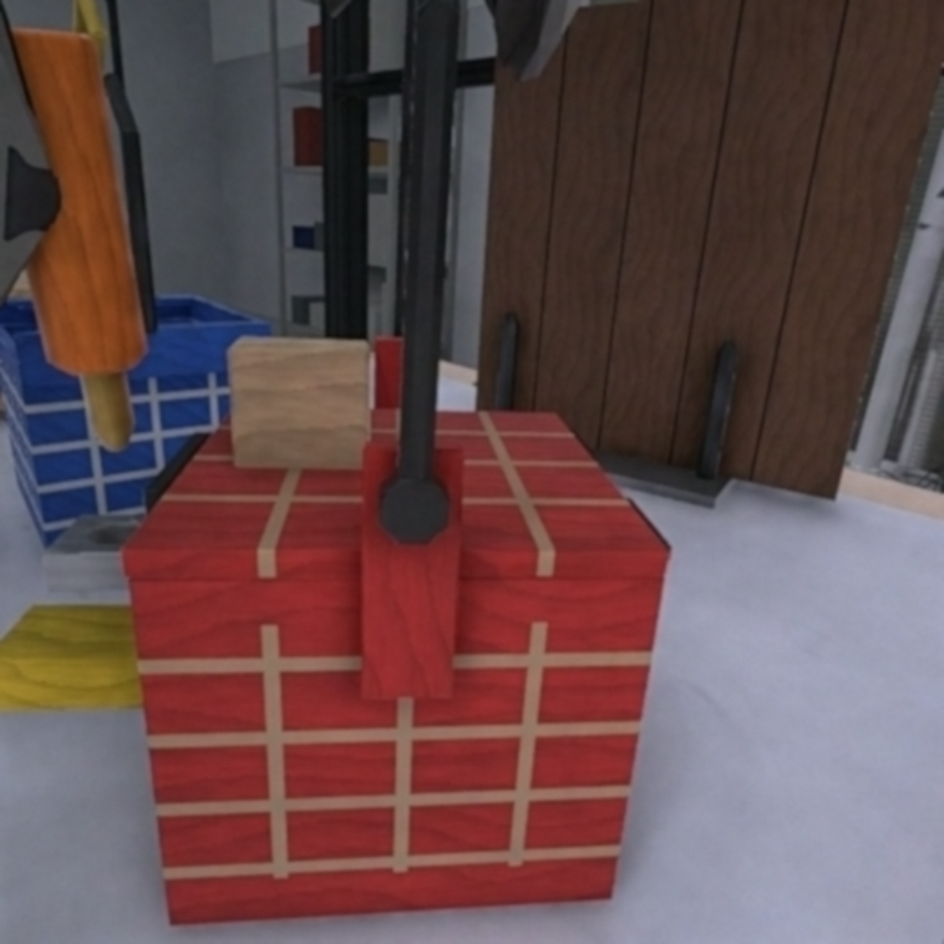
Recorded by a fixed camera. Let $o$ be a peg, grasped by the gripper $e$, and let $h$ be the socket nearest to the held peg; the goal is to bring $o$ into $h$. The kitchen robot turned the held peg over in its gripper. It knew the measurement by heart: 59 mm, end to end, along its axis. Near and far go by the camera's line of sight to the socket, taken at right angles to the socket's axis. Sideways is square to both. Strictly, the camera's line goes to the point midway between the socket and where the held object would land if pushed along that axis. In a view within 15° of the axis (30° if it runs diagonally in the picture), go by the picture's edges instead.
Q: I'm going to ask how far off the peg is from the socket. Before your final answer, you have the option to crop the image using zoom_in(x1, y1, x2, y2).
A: zoom_in(0, 250, 370, 620)
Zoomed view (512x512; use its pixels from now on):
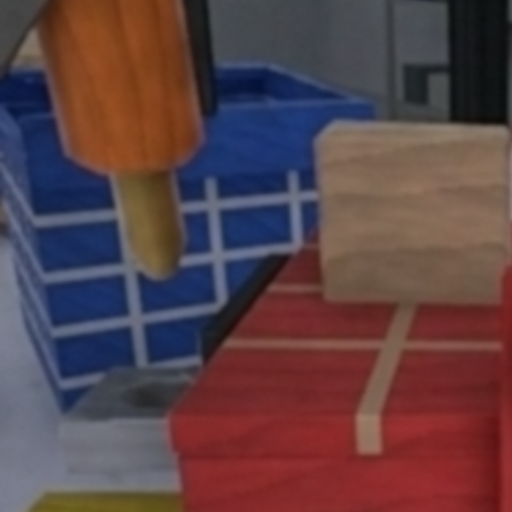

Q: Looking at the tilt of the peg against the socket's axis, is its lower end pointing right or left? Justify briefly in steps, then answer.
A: Lower end at [163, 274]
30 mm back along its center line: [111, 20]
If it were straight, that would be at [132, 14]
The difference has a component of 22.0 px left
At about 10.51 px/mm, that's 22.0 / 10.51 = 2.1 mm
Its top leans asin(2.1 / 30) = 4° that way, so its lower end points right
Answer: right

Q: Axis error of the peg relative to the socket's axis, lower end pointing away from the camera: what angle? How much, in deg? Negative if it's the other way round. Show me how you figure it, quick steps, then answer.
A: If it were straight, the peg would be seen about 73° from end-on
It's seen about 64° from end-on
Its top leans 73 - 64 = 9° toward the camera, so its lower end points away from the camera
Answer: 9
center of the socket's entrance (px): [161, 392]
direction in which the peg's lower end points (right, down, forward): [-0.06, 0.87, 0.48]
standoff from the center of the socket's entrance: 15.4 mm
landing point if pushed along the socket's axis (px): [176, 391]
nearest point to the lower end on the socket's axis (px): [147, 274]
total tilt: 9°
